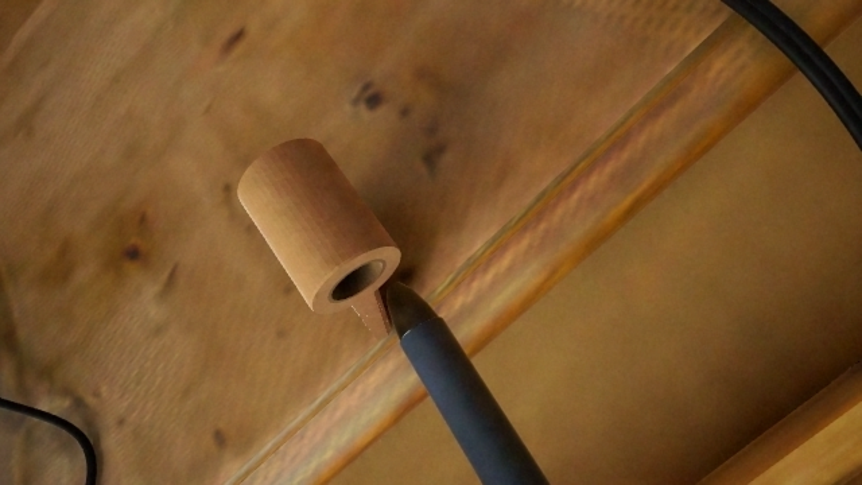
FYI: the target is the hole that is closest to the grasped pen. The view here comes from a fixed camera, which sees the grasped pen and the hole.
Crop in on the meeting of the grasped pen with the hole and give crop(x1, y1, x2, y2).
crop(310, 210, 530, 430)
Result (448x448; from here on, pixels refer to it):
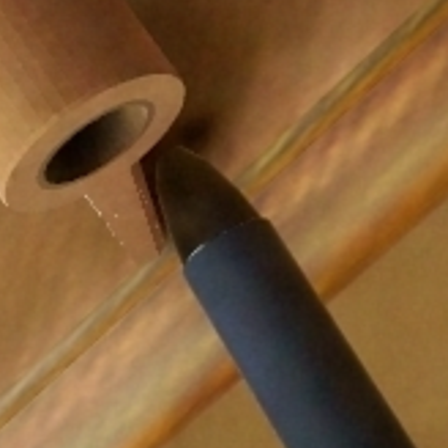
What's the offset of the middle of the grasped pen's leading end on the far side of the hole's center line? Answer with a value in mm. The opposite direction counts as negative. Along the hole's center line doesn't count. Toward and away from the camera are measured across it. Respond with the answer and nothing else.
8
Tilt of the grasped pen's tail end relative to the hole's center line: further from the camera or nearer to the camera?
Nearer
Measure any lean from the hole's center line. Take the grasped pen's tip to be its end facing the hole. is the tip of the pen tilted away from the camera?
yes
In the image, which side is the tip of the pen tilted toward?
Right
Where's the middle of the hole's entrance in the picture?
(96, 145)
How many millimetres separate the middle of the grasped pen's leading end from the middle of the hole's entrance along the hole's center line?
2 mm
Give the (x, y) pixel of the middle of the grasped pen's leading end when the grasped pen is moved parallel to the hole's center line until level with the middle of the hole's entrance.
(156, 137)
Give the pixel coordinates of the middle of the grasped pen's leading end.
(169, 154)
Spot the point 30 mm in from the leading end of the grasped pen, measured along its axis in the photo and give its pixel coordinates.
(318, 397)
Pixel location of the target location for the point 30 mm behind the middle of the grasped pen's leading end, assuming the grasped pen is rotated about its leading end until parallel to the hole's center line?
(341, 395)
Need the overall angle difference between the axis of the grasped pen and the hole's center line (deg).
10°
